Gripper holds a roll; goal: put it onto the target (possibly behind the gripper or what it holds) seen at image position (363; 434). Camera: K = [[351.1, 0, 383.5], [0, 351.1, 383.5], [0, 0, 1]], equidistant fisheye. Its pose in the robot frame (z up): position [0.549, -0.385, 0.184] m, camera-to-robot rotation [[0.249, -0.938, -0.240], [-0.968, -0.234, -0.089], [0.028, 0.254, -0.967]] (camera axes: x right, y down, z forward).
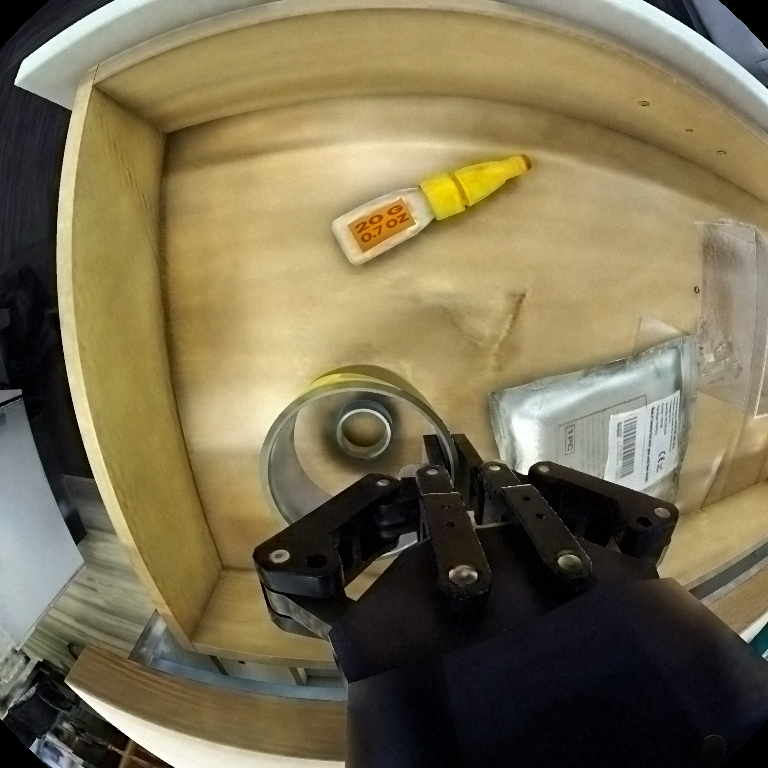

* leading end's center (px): (362, 441)
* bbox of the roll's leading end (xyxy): [286, 364, 439, 508]
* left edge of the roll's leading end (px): (286, 434)
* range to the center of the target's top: 20.2 cm
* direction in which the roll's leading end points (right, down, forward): [-0.02, -0.17, 0.98]
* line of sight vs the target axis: 23 deg
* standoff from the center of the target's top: 6.3 mm
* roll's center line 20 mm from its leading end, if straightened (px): (361, 457)
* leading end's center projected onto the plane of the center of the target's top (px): (363, 437)
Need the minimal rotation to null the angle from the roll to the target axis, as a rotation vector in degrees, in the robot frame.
[1, -5, 0]
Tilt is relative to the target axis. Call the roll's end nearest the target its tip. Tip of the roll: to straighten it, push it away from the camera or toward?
Toward
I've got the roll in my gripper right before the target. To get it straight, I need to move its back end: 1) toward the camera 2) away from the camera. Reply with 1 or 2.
2
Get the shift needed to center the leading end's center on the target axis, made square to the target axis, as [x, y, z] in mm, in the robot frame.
[1.8, 0.1, 0.0]
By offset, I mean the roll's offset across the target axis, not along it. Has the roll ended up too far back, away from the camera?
Yes
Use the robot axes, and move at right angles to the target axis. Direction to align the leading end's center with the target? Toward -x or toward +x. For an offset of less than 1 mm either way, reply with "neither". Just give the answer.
+x
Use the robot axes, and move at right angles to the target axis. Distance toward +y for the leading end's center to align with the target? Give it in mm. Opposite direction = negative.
0.1
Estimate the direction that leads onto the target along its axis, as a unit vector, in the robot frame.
[0.00, 0.00, -1.00]
